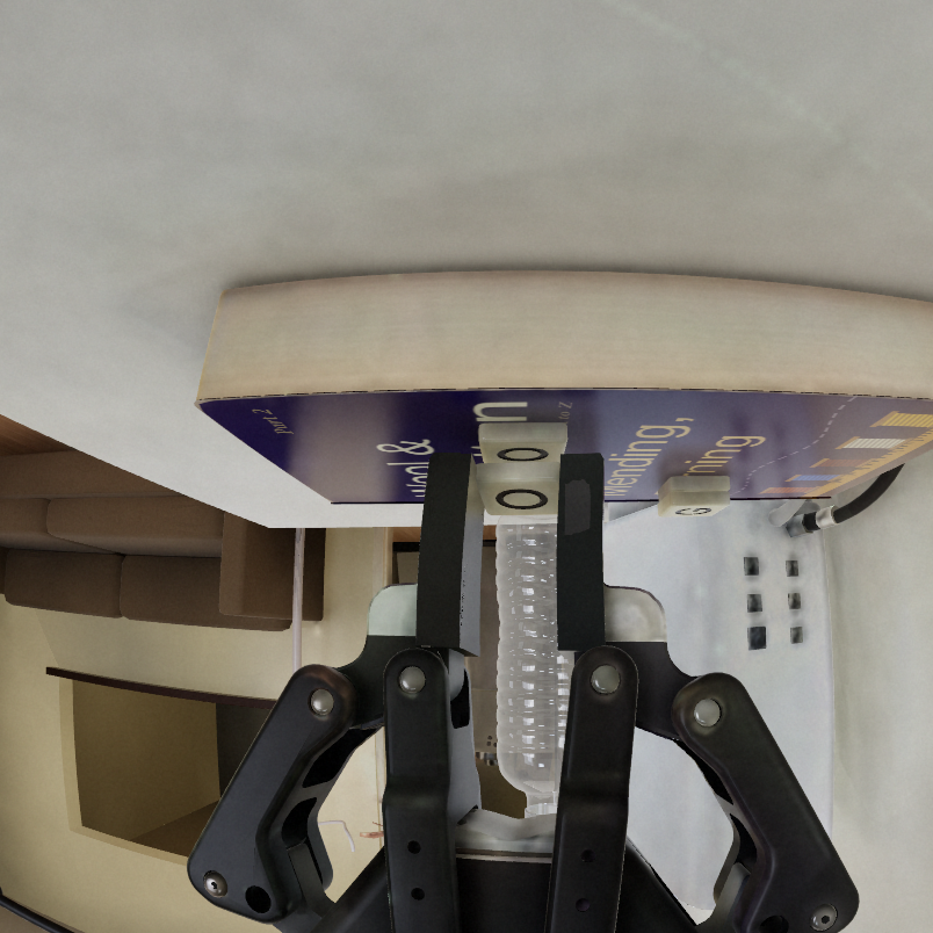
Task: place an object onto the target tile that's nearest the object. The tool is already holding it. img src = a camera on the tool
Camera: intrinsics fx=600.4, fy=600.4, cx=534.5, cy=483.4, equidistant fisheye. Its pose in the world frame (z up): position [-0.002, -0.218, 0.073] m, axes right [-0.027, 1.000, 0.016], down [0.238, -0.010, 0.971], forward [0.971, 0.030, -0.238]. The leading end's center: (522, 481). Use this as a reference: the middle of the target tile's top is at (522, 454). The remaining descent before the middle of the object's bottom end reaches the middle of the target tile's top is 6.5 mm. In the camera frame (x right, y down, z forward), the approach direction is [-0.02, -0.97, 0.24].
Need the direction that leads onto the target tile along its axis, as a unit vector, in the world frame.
[0.00, 0.00, -1.00]
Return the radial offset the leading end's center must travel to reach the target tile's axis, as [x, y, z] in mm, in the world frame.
[0.2, 0.1, 0.0]
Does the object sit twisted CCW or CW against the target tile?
It sits twisted 8° CCW.
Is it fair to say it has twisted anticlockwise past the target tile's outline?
Yes
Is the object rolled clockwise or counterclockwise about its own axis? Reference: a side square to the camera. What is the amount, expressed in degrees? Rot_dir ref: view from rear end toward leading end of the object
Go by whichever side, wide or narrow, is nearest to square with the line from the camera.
8 degrees counterclockwise
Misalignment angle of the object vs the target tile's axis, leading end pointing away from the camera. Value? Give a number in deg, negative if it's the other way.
12
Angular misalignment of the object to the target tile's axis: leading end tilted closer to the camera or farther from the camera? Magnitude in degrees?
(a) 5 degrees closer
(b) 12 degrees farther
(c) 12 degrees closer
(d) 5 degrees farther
b
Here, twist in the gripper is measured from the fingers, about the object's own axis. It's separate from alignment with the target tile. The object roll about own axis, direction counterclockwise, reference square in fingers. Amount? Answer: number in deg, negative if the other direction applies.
2
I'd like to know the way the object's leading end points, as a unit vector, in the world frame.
[0.21, 0.05, -0.98]
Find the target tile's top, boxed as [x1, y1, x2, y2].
[477, 441, 568, 466]
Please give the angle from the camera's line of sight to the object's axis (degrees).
64
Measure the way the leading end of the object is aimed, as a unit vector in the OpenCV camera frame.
[0.03, -0.90, 0.44]
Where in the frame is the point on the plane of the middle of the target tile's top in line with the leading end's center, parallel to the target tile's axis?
(522, 454)
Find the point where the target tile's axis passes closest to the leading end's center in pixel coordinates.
(523, 482)
